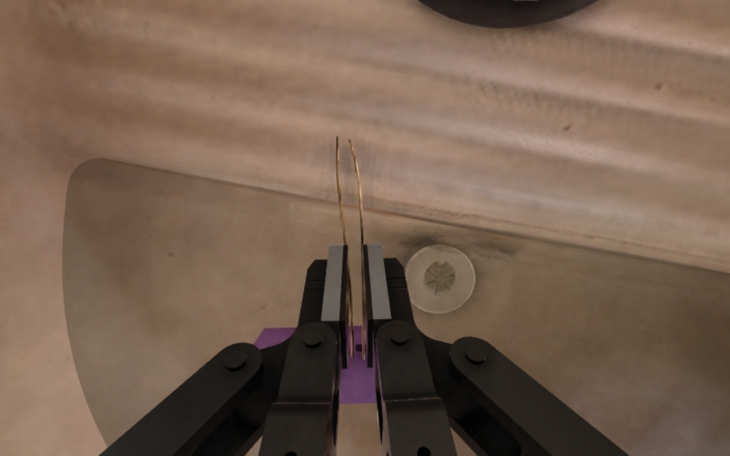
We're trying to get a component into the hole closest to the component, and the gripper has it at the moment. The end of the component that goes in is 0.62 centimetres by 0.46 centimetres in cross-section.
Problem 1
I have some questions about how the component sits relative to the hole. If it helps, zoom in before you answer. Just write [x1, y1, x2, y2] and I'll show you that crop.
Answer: [310, 280, 420, 390]
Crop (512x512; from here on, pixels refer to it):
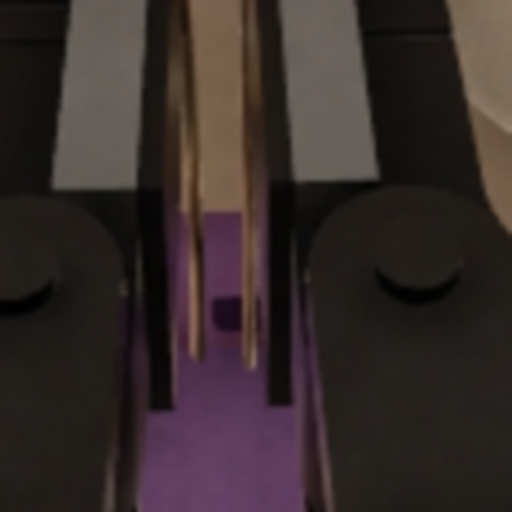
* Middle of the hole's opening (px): (254, 313)
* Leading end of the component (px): (223, 359)
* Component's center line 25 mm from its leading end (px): (208, 71)
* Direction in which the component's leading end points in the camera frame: [0.05, 0.99, 0.13]
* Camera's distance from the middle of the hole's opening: 16.2 cm
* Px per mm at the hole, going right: 11.1
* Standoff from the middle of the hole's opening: 1 mm
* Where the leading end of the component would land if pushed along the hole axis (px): (224, 369)
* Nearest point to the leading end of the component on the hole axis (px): (254, 303)

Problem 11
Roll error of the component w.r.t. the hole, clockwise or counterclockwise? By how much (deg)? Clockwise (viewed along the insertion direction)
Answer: Unclear from this view: somewhere between 11° clockwise and 17° counterclockwise. A closer look or another angle would help.

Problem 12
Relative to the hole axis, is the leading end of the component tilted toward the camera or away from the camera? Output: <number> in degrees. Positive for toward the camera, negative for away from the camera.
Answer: 1

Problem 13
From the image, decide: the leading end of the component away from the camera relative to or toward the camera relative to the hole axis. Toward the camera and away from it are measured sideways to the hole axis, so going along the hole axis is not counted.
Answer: Toward

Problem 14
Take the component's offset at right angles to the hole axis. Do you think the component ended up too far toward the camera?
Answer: Yes
